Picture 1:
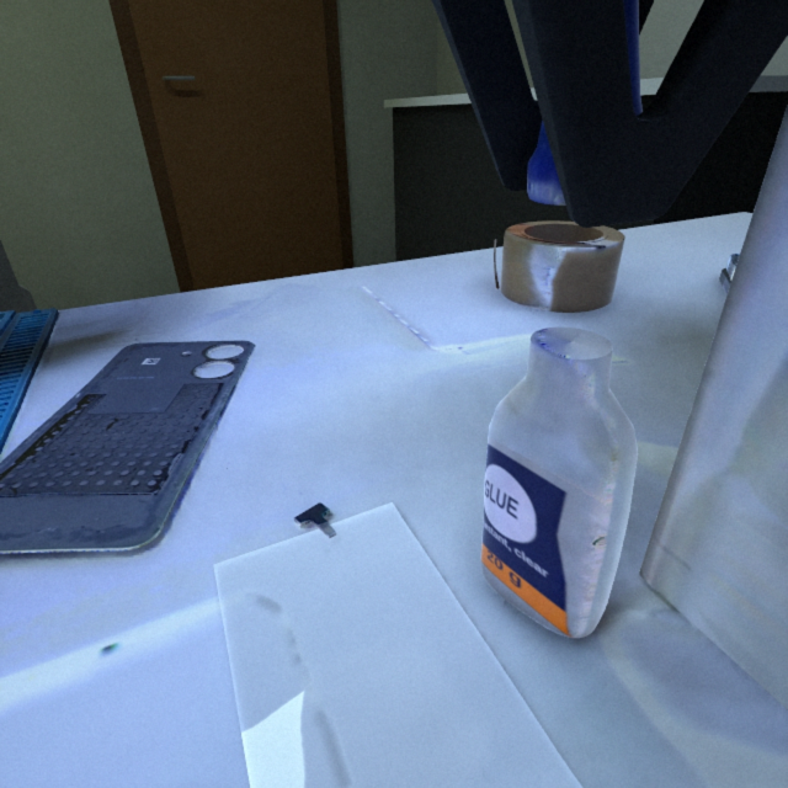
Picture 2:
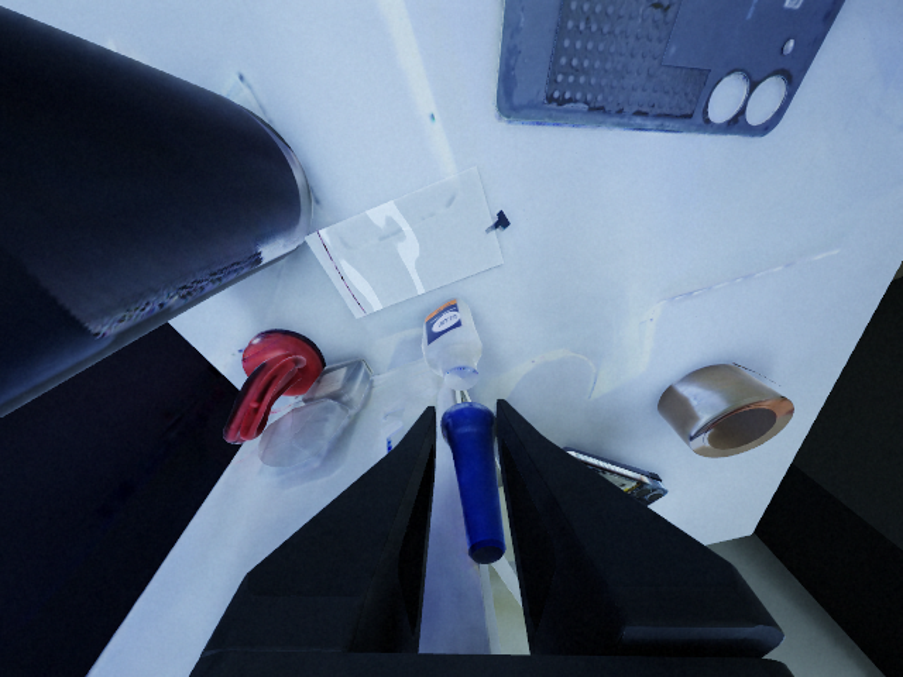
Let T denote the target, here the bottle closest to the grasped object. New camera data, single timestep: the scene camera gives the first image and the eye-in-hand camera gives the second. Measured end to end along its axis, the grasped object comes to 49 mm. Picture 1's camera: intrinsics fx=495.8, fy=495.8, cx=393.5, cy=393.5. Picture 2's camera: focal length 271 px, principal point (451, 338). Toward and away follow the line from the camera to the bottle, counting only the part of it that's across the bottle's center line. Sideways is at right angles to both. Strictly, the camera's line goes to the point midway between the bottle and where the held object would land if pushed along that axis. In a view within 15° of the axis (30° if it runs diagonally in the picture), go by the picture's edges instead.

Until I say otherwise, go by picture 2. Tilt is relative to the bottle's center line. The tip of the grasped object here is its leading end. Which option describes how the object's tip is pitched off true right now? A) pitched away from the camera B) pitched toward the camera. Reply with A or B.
A
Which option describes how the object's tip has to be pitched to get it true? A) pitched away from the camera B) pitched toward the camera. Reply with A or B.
B
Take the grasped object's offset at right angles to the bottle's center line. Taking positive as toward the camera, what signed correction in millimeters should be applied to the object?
-2 mm
